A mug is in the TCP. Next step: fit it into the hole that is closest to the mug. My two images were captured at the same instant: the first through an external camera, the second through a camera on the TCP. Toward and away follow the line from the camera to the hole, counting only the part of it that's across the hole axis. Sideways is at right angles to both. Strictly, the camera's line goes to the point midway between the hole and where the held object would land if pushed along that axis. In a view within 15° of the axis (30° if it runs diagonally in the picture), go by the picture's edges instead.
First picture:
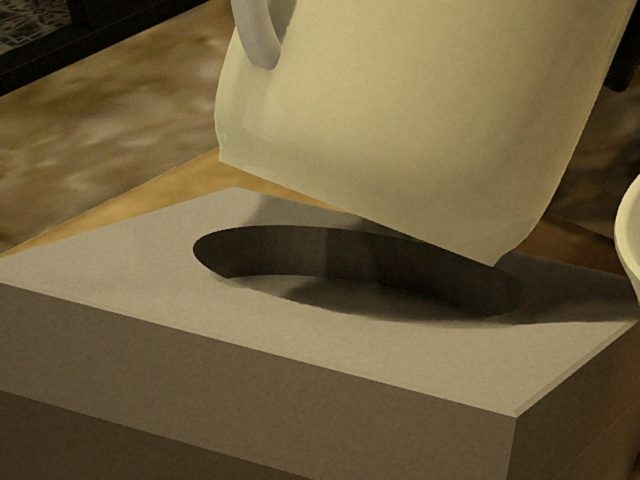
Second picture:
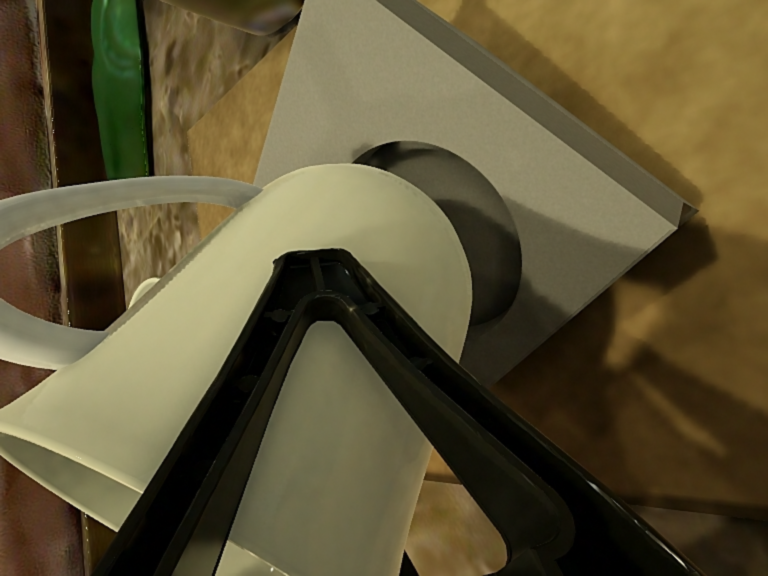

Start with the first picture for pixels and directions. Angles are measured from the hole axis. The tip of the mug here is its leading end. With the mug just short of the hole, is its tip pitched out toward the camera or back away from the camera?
Out toward the camera

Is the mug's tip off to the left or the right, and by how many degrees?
The left, 13°

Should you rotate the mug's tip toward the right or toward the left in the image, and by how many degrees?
Toward the right, 13°

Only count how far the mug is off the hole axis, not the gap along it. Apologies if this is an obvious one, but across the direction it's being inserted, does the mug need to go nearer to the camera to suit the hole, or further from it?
further

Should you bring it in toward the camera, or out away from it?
Out away from it

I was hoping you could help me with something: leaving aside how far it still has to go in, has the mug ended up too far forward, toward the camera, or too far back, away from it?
forward

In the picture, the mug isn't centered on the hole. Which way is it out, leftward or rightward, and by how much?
Leftward, 2.9 mm

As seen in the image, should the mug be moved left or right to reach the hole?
Right

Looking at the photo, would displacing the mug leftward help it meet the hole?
No
